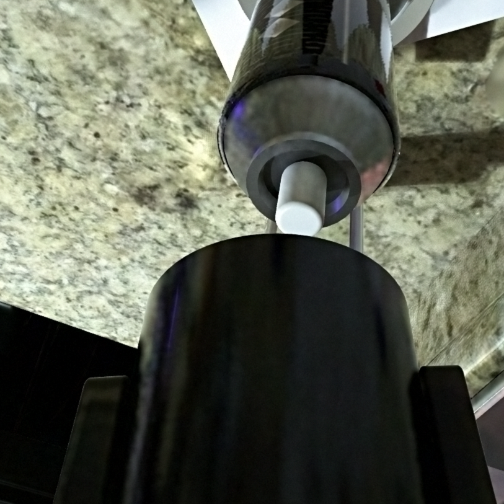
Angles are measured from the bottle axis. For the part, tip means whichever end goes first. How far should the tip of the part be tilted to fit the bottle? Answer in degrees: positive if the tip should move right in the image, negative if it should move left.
+5°

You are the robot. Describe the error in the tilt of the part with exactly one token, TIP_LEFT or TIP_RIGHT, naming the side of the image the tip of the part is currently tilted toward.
TIP_LEFT

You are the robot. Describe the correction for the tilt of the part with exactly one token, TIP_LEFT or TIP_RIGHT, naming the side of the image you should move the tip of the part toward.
TIP_RIGHT

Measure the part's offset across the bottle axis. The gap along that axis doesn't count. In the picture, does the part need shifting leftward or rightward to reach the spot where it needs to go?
It needs shifting rightward.

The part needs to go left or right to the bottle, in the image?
Right

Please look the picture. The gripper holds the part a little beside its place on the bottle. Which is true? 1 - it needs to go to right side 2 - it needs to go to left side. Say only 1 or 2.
1

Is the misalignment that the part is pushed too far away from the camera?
No
